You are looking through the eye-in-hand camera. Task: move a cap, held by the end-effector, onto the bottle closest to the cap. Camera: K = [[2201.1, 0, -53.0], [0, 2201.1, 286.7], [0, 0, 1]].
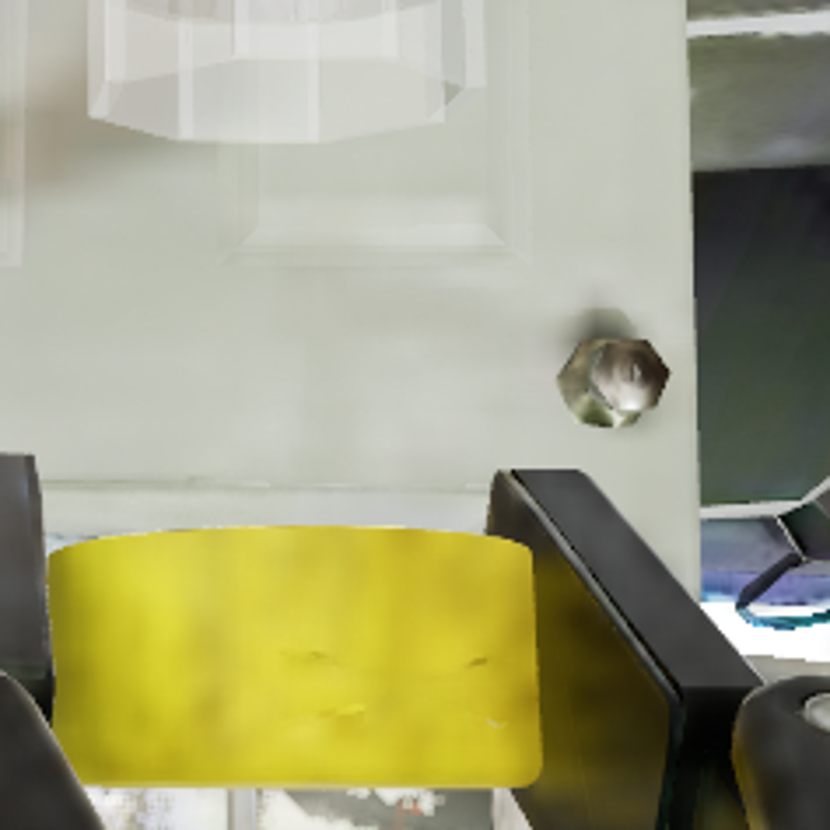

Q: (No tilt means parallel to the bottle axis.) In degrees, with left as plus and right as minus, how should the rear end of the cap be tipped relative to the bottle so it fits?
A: +2°
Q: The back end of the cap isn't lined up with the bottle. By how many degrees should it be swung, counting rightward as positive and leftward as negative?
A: -2°
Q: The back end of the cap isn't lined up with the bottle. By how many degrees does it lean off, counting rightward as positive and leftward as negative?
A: +2°
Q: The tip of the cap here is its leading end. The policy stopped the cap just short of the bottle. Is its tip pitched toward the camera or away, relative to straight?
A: Its tip is pitched away from the camera.
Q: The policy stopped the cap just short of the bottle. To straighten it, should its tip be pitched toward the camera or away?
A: Its tip should be pitched toward the camera.
